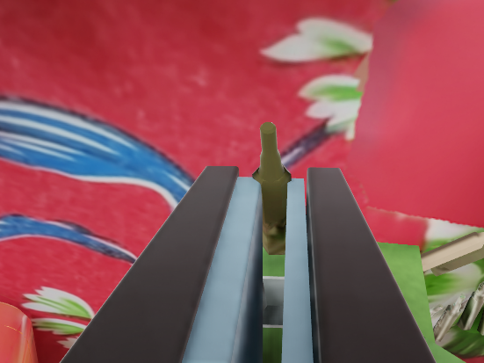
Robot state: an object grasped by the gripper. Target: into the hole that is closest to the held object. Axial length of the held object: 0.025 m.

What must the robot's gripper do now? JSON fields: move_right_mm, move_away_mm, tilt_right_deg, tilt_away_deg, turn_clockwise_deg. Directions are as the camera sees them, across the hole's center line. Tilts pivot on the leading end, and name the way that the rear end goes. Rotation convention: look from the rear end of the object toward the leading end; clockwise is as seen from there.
{"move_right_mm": -0.9, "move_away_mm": -3.7, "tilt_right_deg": -1, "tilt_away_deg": -8, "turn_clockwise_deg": 0}
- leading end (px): (277, 245)
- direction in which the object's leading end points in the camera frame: [0.02, 0.57, 0.82]
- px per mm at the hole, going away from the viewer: 5.8
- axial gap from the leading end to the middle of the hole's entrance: 15 mm
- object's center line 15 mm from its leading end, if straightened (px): (272, 196)
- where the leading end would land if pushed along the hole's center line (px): (280, 280)
